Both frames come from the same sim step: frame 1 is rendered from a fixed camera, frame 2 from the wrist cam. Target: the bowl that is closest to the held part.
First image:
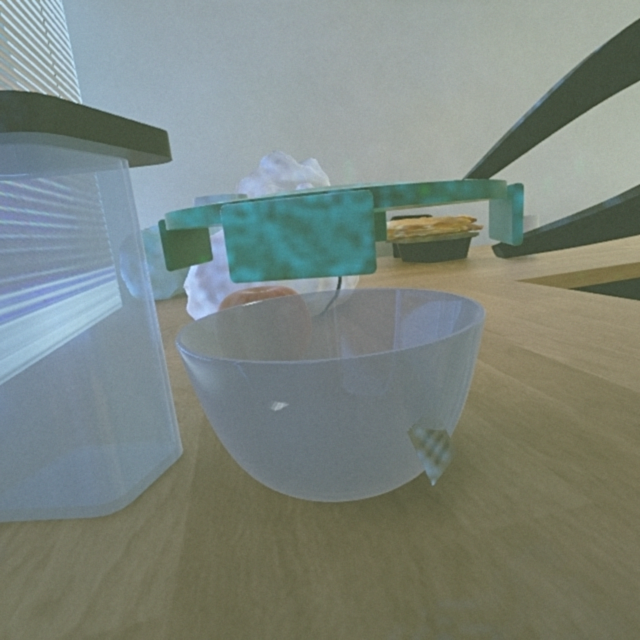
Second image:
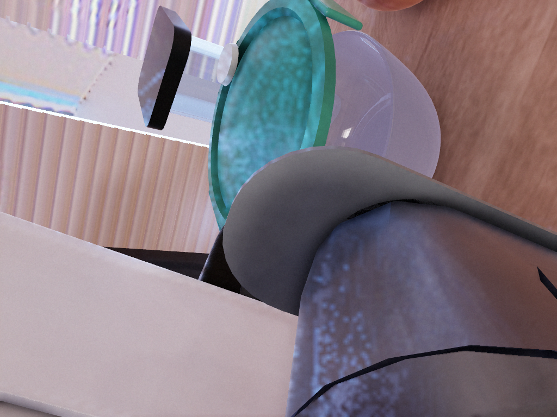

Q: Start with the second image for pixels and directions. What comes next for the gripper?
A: Move the held part 6.6 mm further from the camera. Then push it straight on.
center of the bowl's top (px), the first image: [327, 313]
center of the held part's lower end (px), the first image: [336, 255]
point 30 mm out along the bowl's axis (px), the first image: [321, 249]
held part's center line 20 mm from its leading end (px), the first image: [332, 210]
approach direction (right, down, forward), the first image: [0.10, 0.97, 0.23]
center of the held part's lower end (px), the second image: [285, 129]
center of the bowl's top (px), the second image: [315, 137]
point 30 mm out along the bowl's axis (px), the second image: [276, 127]
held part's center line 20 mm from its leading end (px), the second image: [257, 122]
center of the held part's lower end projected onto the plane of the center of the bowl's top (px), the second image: [320, 139]
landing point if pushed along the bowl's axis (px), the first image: [341, 311]

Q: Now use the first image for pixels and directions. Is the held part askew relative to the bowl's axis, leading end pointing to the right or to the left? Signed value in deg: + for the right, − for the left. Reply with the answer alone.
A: -0.3
